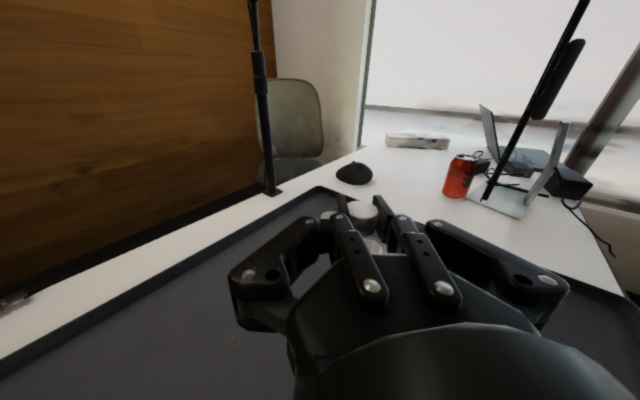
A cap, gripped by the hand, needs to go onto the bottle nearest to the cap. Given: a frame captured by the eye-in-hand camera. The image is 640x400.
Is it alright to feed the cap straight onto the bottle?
No. Shift the cap 0.0102 m right and 0.0118 m towards the camera. Then guide it straight on.
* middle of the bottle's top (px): [368, 248]
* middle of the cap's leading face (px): [358, 225]
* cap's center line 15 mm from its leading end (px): [361, 210]
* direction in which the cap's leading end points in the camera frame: [-0.03, 0.86, 0.51]
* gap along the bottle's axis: 0.0103 m
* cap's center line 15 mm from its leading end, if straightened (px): [360, 210]
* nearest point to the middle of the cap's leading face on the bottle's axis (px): [370, 237]
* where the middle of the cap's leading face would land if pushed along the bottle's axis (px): [357, 235]
